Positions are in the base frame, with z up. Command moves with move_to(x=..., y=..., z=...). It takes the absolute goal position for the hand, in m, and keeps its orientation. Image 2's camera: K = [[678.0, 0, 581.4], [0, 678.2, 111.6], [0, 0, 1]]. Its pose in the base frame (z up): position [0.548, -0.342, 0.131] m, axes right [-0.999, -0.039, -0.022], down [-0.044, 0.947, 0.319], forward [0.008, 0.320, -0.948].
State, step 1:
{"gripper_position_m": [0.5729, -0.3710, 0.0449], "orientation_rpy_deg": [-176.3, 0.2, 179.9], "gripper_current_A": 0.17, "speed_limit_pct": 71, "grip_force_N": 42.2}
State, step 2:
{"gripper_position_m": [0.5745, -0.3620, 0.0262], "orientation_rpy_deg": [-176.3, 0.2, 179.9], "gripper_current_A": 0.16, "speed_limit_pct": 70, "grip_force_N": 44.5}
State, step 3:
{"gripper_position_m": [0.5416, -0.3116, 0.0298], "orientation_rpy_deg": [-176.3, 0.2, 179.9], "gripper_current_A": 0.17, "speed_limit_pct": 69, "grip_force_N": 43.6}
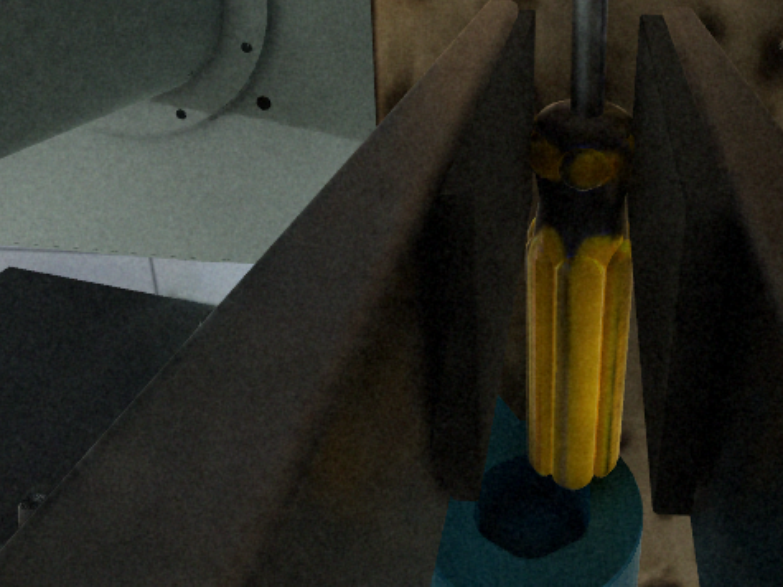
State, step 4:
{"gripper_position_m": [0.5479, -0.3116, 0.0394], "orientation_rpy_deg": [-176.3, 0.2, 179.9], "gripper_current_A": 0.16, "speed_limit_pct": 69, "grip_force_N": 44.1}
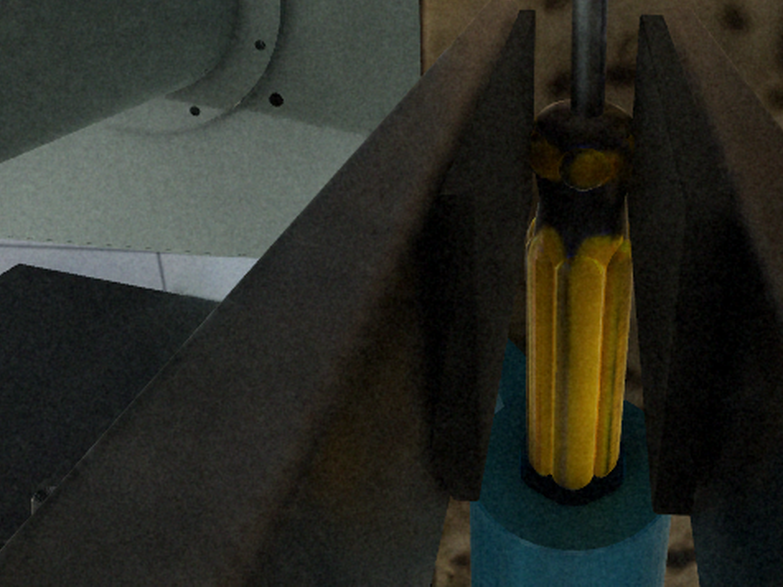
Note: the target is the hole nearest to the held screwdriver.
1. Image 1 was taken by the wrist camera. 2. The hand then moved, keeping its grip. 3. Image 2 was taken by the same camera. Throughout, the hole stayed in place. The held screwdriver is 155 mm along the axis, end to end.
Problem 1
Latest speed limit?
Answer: 69%
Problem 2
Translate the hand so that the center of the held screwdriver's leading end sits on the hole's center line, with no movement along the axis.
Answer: move_to(x=0.5479, y=-0.3116, z=0.0395)
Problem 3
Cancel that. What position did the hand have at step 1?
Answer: [0.5729, -0.3710, 0.0449]
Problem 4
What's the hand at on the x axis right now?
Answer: 0.5479
